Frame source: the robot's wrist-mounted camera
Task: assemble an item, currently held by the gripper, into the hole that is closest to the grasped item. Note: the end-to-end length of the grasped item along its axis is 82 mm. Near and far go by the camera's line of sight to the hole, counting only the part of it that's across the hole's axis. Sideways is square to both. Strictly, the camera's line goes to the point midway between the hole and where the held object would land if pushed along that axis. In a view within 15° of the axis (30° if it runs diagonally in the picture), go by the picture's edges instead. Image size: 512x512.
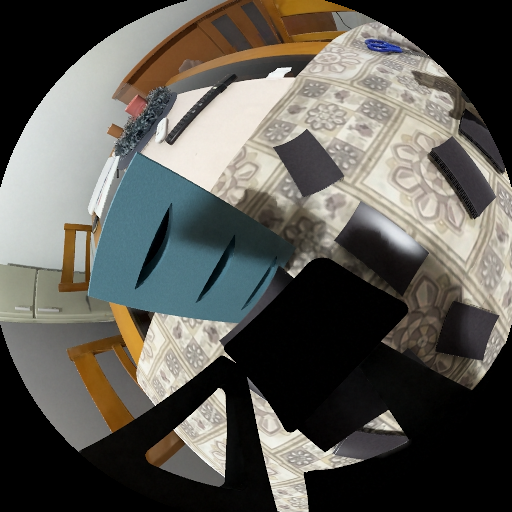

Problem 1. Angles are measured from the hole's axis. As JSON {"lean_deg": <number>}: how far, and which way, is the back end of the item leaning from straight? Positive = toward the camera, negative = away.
{"lean_deg": -15}
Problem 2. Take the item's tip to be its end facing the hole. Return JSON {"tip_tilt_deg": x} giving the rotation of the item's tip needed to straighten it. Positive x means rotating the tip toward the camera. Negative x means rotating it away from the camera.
{"tip_tilt_deg": -15}
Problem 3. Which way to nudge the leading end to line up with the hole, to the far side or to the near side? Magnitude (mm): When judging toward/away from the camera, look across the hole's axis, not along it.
far side, 4.3 mm
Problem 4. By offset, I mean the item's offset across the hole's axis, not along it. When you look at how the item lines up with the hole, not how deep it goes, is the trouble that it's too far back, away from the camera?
No
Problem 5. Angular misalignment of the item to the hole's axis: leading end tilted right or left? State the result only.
left
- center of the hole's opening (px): [219, 273]
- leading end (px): [249, 307]
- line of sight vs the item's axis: 69°
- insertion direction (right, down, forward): [-0.53, -0.46, 0.72]
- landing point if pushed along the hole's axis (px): [218, 266]
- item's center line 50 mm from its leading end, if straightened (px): [323, 392]
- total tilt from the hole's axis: 15°
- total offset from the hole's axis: 4.7 mm
